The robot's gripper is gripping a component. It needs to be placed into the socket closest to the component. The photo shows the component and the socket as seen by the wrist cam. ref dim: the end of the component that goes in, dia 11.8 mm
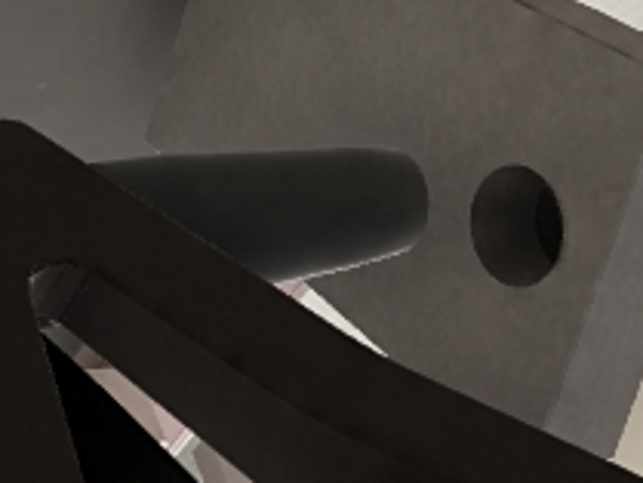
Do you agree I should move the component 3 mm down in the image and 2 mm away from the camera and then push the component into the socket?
Not yet. Swing the component's rear end 3.2 degrees up in the image and 3.3 degrees away from the camera, pivoting on its leading end. Then make that move, and push it straight in.

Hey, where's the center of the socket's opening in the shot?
(515, 225)

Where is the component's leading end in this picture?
(401, 198)

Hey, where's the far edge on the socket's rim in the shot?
(469, 226)

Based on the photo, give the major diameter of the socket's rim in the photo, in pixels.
125 px

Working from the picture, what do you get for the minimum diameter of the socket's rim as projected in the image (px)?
93 px

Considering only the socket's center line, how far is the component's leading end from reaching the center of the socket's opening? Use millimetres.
21 mm

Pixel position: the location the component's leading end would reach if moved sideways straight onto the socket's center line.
(390, 232)

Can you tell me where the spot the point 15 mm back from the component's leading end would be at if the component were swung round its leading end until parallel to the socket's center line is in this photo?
(293, 202)

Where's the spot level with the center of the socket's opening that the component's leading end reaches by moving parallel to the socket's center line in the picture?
(525, 195)
